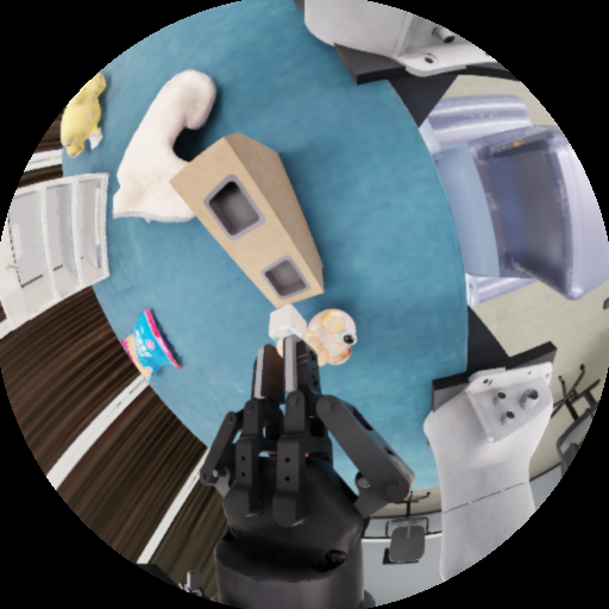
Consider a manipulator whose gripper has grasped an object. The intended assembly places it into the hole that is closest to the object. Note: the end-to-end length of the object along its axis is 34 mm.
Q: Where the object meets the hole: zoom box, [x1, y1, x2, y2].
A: [220, 250, 360, 390]
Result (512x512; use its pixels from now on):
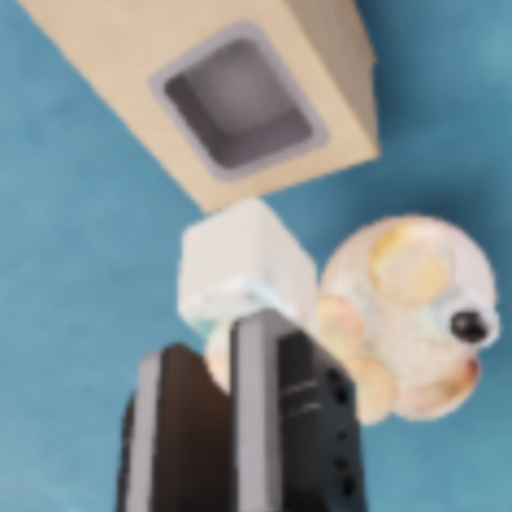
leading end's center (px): (248, 247)
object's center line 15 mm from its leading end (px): (245, 307)
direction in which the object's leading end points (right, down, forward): [-0.02, -0.75, 0.67]
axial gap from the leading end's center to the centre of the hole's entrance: 0.0219 m
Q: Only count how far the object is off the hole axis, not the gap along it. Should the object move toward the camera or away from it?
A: toward
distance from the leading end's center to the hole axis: 0.0192 m
